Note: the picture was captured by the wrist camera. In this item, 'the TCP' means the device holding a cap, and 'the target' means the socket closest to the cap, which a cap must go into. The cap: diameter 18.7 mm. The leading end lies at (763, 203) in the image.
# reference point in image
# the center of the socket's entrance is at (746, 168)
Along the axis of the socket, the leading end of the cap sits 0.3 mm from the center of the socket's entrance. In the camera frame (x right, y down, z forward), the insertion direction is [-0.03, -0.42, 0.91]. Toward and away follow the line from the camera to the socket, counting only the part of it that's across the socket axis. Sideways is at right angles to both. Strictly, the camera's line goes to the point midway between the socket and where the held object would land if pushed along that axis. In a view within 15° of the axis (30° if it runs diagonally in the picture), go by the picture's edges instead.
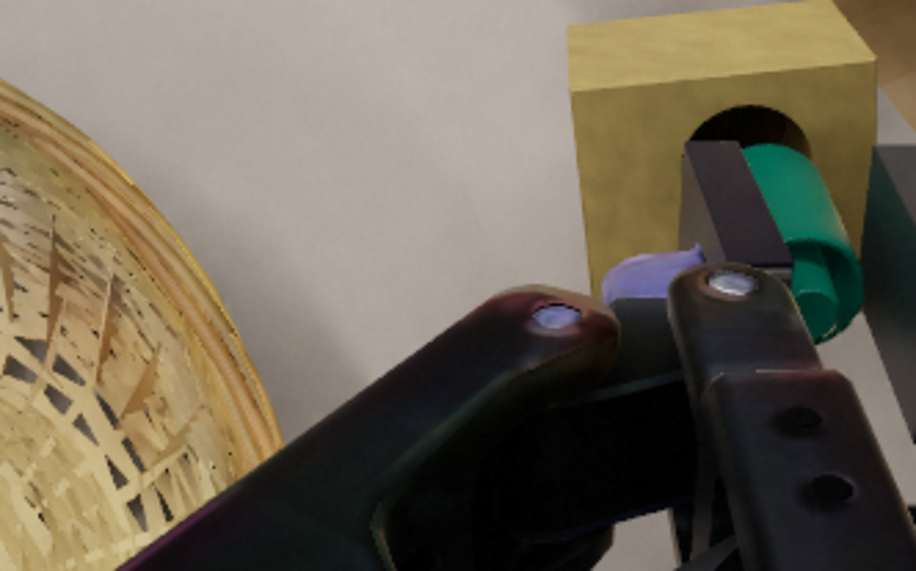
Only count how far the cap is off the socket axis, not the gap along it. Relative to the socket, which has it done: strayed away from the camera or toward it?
away
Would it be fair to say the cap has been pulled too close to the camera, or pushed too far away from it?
pushed
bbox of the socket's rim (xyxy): [679, 104, 812, 229]
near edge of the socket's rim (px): (724, 109)
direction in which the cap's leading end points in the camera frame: [-0.04, -0.41, 0.91]
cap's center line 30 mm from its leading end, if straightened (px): (799, 295)
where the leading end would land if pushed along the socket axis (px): (763, 202)
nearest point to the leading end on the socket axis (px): (746, 169)
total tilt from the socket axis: 1°
